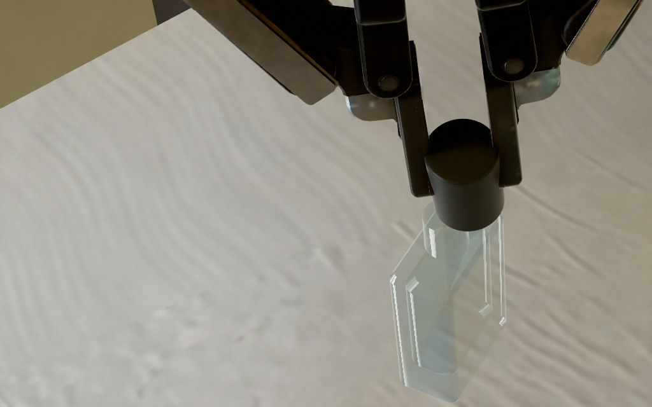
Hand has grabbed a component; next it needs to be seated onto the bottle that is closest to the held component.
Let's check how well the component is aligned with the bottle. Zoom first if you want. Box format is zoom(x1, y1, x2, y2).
zoom(380, 70, 570, 260)
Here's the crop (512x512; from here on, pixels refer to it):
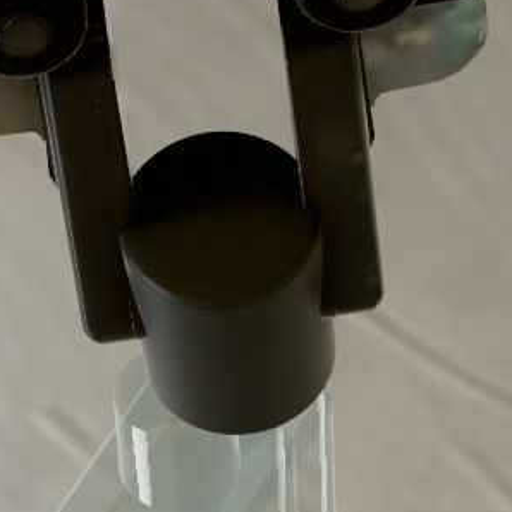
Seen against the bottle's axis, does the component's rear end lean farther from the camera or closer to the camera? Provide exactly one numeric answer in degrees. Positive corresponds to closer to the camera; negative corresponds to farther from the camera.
15
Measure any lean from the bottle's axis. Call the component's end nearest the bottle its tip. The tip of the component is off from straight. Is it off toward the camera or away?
away
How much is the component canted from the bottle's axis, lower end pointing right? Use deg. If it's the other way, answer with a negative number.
3
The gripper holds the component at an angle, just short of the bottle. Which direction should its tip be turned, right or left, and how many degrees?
Left, 3 degrees
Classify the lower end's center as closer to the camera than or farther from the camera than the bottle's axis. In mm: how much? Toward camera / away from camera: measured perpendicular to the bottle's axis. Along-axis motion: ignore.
closer, 1 mm
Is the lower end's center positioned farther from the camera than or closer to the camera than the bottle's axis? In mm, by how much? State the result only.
closer, 1 mm
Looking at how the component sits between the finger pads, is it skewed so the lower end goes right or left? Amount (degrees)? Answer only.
0°
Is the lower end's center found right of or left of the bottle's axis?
right
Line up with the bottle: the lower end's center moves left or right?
left
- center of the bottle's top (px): [174, 391]
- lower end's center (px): [239, 349]
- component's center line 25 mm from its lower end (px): [220, 227]
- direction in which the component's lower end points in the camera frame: [0.15, 0.46, 0.87]
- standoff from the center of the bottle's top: 7 mm
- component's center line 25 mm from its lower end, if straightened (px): [230, 172]
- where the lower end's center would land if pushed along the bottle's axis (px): [241, 394]
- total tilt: 15°
